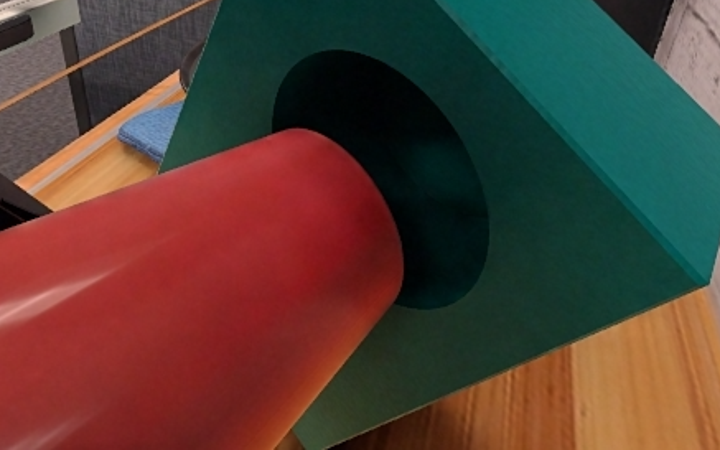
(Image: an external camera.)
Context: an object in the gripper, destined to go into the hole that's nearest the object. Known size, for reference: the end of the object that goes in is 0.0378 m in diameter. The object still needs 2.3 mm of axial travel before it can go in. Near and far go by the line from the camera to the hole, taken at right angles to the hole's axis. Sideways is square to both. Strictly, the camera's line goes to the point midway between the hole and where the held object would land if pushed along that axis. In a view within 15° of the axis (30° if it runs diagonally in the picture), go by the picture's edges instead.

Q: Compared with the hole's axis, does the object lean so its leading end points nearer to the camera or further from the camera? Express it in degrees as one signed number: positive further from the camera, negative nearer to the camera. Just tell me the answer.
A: -1.7

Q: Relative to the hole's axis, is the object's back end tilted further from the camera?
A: Yes

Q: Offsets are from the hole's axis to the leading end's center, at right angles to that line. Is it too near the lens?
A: No

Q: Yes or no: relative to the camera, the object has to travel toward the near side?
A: Yes

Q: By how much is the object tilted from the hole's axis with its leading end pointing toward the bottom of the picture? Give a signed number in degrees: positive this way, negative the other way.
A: 1.4

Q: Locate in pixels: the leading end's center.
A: (328, 219)

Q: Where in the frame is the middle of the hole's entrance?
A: (365, 184)

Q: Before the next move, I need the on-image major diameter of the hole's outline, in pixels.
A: 287 px

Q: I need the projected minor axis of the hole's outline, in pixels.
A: 178 px

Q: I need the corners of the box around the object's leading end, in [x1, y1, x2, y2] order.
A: [265, 126, 405, 310]

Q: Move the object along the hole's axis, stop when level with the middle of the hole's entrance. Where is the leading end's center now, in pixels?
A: (338, 212)

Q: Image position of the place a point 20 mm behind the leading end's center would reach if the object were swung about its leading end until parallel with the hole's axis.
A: (220, 300)
